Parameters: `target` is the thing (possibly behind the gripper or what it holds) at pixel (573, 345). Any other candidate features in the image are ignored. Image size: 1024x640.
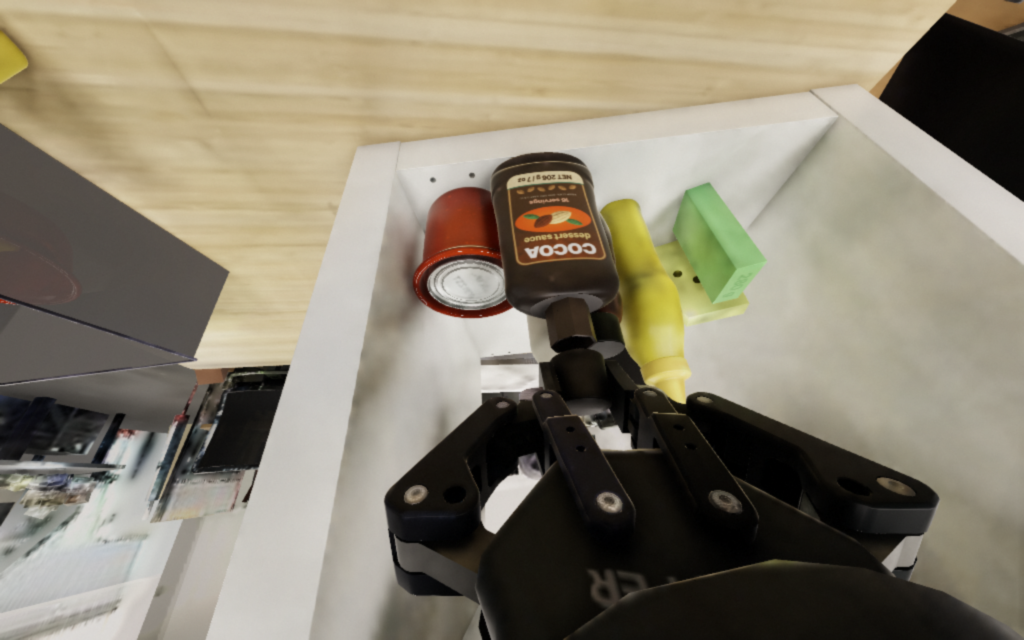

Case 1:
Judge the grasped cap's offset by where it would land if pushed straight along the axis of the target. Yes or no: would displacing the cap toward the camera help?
Yes

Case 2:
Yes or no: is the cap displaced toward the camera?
No

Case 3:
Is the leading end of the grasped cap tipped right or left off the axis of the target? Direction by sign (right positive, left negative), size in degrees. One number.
3

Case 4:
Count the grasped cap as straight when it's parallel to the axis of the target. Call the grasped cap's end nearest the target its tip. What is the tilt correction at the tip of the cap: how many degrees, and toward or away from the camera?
7° toward the camera

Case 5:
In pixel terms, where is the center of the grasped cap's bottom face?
(576, 361)

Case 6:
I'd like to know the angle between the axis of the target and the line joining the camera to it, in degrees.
67 degrees

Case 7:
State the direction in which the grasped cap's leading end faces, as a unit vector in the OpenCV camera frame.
[-0.01, -0.82, 0.58]

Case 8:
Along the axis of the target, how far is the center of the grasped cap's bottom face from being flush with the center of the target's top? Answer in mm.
6 mm

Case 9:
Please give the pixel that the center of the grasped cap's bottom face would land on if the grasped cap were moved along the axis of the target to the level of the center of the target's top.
(574, 351)

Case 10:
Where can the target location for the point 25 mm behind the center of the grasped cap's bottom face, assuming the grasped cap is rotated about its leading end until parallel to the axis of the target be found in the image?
(585, 406)
